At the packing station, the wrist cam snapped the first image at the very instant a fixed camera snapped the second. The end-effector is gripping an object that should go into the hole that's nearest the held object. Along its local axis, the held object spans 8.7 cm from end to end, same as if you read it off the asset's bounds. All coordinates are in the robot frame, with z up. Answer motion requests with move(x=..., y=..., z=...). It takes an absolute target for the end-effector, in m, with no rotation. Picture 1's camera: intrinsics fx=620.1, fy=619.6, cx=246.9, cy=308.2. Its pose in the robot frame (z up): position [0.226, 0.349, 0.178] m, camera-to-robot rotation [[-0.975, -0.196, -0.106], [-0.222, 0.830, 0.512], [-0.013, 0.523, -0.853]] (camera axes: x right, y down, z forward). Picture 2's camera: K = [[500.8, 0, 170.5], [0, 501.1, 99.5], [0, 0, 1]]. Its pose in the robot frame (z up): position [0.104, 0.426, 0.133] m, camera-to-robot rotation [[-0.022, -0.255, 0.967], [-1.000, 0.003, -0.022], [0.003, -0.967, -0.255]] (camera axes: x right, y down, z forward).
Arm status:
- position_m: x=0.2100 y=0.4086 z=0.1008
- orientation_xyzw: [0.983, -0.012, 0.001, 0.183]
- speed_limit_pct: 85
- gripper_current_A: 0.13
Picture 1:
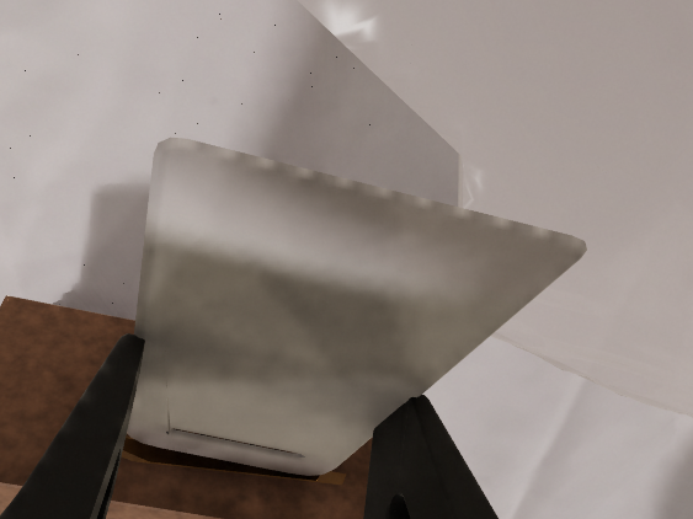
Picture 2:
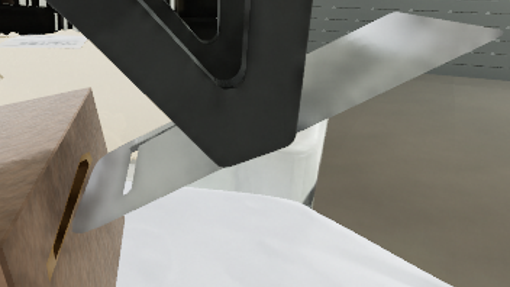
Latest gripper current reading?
0.13 A
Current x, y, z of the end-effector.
x=0.2100 y=0.4086 z=0.1008
